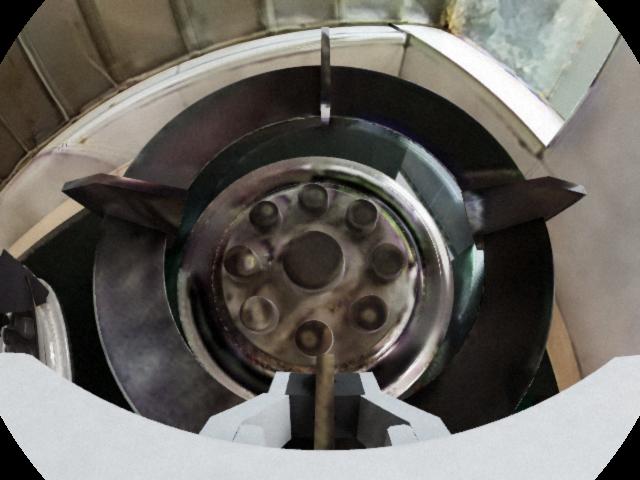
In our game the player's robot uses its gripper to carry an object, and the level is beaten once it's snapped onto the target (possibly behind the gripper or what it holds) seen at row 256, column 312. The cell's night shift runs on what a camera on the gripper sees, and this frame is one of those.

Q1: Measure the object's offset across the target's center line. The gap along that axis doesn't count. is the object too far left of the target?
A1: no
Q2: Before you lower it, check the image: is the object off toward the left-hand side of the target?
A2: No
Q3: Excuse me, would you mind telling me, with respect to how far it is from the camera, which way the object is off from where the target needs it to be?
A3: Too near the camera
